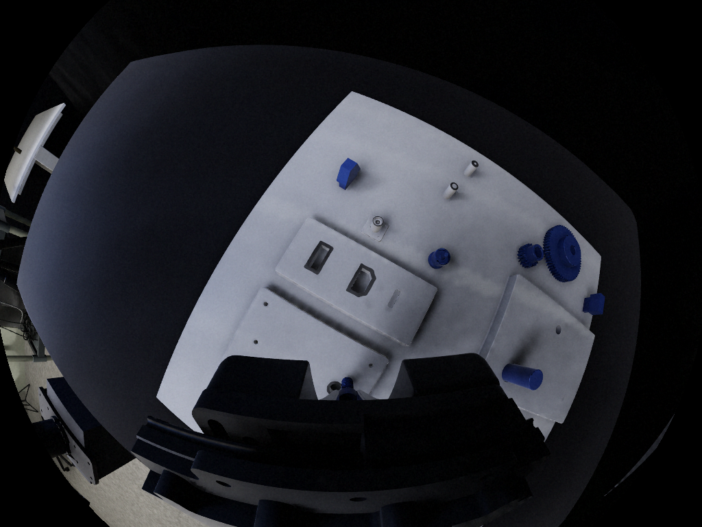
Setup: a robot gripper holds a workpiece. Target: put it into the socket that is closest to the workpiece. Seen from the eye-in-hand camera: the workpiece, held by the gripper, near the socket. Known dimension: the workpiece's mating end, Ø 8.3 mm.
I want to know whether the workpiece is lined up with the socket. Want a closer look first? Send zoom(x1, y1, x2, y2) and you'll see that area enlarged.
zoom(290, 340, 390, 440)
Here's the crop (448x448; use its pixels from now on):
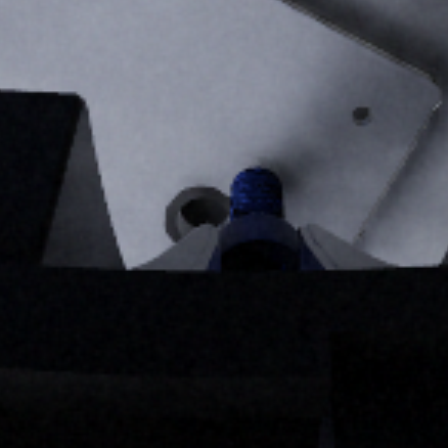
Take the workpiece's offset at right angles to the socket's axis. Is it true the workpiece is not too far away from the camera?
Yes
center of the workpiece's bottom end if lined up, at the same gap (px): [203, 224]
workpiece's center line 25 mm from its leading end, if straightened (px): [259, 233]
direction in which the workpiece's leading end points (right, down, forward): [-0.03, -0.01, 1.00]
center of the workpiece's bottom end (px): [256, 187]
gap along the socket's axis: 1 mm
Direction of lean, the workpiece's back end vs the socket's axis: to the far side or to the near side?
far side
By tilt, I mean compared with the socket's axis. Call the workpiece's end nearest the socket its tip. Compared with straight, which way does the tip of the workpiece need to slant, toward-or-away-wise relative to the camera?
Away from the camera
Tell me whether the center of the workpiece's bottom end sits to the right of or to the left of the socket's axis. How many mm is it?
right, 9 mm
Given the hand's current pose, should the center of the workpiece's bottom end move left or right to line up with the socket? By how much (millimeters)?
left, 9 mm
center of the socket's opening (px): [203, 222]
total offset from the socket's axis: 11 mm
